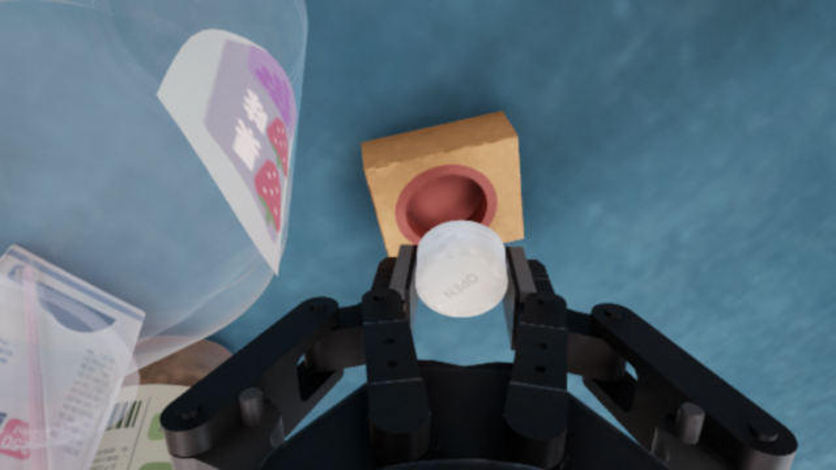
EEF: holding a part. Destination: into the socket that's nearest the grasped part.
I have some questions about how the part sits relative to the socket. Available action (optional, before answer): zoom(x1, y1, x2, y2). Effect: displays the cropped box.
zoom(320, 130, 520, 330)
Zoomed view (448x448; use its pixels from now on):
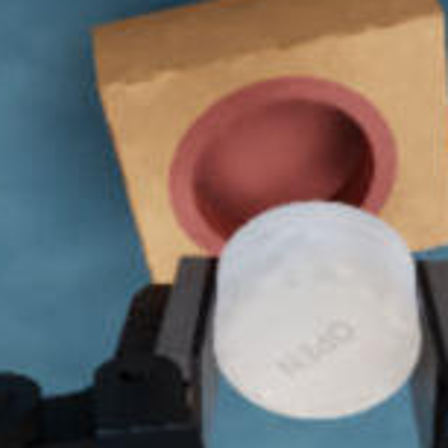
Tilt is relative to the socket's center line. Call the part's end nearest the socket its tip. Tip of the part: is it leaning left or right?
Right.
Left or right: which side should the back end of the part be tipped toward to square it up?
Right
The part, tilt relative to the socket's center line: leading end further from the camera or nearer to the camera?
Further
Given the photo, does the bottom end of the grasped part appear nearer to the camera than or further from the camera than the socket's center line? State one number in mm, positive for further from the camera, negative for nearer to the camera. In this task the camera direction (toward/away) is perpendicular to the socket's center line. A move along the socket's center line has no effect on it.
3
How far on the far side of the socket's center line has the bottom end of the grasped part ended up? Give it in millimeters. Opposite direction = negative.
3
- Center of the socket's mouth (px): [283, 178]
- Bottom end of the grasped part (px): [315, 281]
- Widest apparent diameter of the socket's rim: 186 px
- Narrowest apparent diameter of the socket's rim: 149 px
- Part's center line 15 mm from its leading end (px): [316, 341]
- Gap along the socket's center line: 27 mm
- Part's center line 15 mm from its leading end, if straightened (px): [334, 341]
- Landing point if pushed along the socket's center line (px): [286, 189]
